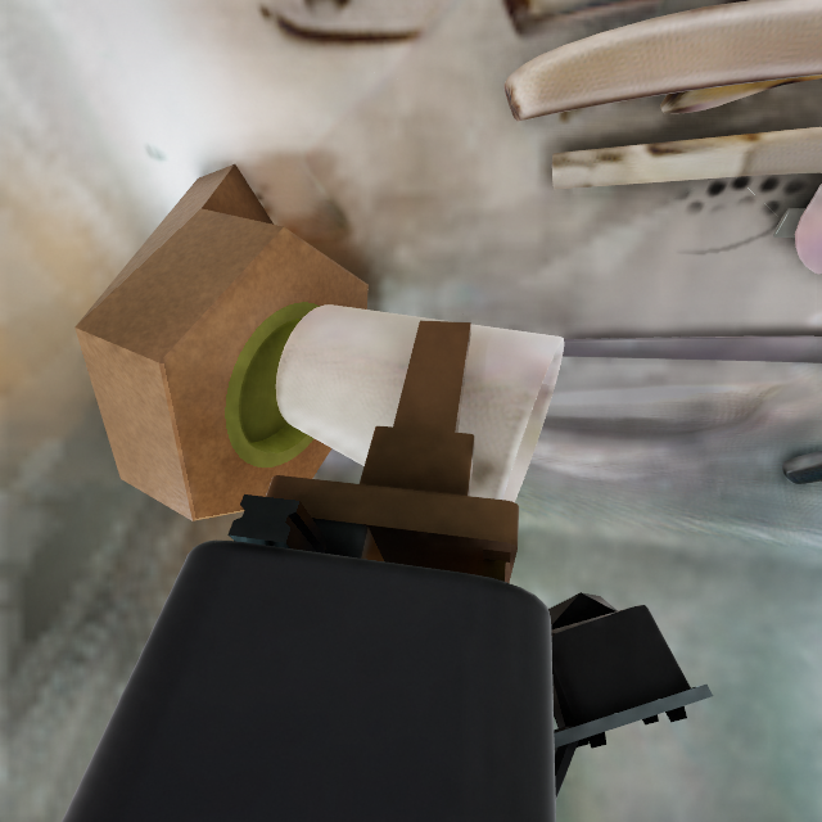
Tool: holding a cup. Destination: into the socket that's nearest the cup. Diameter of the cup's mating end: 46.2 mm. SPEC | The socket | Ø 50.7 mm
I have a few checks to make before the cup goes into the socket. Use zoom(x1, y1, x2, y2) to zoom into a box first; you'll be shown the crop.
zoom(210, 110, 650, 550)
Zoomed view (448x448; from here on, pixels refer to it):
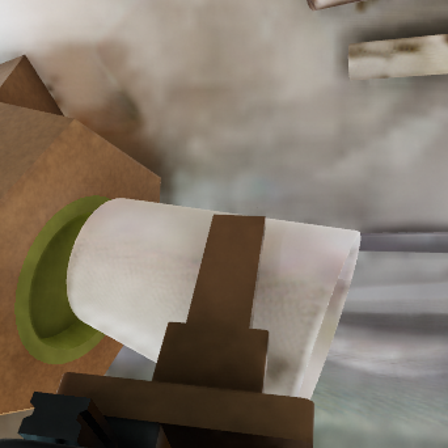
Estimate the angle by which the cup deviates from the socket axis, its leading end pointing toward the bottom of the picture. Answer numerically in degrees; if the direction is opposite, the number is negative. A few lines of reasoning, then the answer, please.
Leading end at [108, 261]
50 mm back along its center line: [243, 307]
If it were straight, that would be at [240, 309]
The difference has a component of 2.7 px toward the top of the picture
At about 3.3 px/mm, that's 2.7 / 3.3 = 0.8 mm
Its tail end leans asin(0.8 / 50) = 1° that way, so its leading end points toward the bottom of the picture
So: +1
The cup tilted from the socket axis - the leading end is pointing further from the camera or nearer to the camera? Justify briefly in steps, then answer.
Leading end at [108, 261]
50 mm back along its center line: [243, 307]
If it were straight, that would be at [240, 309]
The difference has a component of 2.5 px further from the camera
At about 1.02 px/mm, that's 2.5 / 1.02 = 2.5 mm
Its tail end leans asin(2.5 / 50) = 3° that way, so its leading end points nearer to the camera
So: nearer
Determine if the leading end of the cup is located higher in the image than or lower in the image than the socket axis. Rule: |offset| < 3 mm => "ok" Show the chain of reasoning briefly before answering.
Leading end at [108, 261], socket at [84, 282]
Gap along the axis ≈ 8.9 mm
Pushed straight in, it lands at [88, 254]
Its miss has a component of 27.7 px toward the top of the picture
Scale that way ≈ 2.85 px/mm
Offset = 27.7 / 2.85 = 9.7 mm
So: higher
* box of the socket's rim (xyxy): [28, 212, 127, 349]
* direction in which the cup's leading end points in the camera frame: [-0.89, -0.31, 0.33]
